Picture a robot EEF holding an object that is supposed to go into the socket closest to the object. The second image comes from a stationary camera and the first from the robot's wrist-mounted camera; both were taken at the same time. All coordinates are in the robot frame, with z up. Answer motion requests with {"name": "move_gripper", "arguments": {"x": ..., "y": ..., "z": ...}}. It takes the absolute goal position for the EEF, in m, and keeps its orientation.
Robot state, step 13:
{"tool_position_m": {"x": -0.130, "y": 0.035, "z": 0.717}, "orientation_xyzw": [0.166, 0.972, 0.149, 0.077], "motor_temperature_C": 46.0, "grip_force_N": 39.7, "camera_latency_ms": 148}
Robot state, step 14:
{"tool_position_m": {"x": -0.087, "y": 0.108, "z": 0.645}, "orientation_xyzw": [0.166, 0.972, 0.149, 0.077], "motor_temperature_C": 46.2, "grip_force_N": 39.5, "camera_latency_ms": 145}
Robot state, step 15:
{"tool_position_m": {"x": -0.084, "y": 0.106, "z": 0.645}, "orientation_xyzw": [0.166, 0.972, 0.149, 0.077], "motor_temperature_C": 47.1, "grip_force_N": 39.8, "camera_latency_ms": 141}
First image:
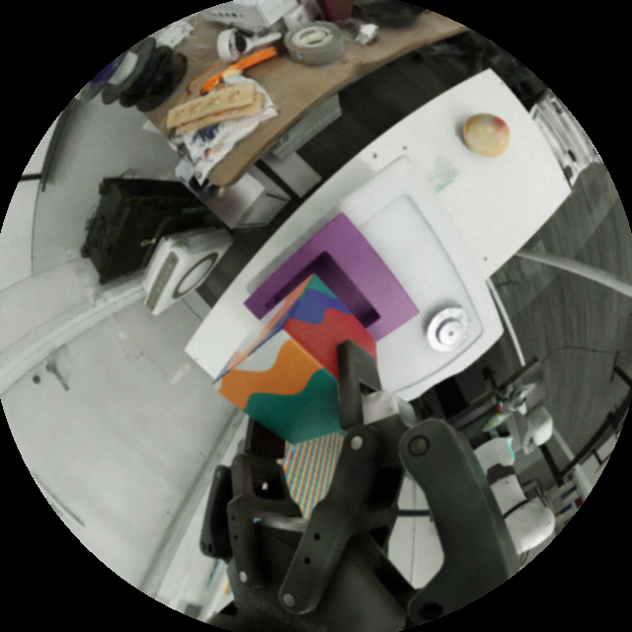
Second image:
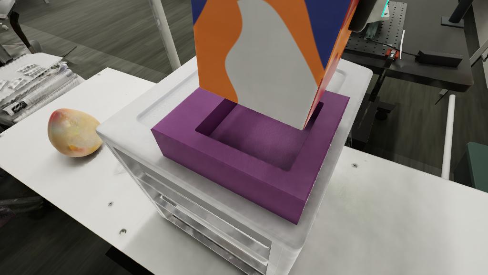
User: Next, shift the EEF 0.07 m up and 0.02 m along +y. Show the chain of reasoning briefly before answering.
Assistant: Now at {"x": -0.084, "y": 0.106, "z": 0.645}
Move by {"x": 0.000, "y": 0.020, "z": 0.070}
x: -0.084 + 0.000 = -0.084
y: 0.106 + 0.020 = 0.126
z: 0.645 + 0.070 = 0.715
Final answer: {"name": "move_gripper", "arguments": {"x": -0.084, "y": 0.126, "z": 0.715}}
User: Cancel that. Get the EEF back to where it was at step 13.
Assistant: {"name": "move_gripper", "arguments": {"x": -0.130, "y": 0.035, "z": 0.717}}
